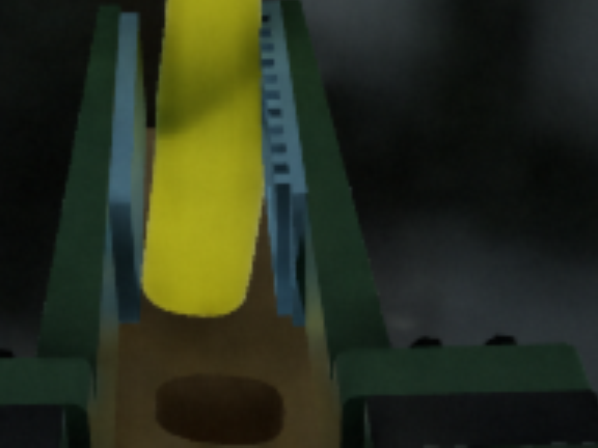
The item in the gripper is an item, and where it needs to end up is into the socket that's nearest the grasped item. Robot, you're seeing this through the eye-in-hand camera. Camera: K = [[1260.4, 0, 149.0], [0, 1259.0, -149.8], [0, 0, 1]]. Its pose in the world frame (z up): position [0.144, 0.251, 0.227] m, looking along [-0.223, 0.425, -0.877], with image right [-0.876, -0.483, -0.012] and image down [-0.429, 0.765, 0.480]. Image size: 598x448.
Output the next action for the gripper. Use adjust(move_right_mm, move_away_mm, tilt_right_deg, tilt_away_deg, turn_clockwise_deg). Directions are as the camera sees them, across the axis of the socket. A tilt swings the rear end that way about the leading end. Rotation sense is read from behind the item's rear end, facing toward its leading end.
adjust(5.0, -13.0, 0, 0, 0)

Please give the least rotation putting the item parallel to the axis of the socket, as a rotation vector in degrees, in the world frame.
[0, 0, 0]

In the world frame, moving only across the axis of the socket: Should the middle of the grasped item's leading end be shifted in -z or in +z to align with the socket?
+z

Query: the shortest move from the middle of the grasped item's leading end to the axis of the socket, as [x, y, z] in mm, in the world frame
[-3.5, -1.9, 13.3]
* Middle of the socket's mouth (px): (219, 408)
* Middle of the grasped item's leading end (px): (197, 306)
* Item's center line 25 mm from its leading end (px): (202, 205)
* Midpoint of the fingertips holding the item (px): (202, 64)
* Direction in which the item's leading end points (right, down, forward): [-0.01, 0.88, 0.47]
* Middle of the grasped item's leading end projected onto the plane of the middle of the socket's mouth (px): (195, 347)
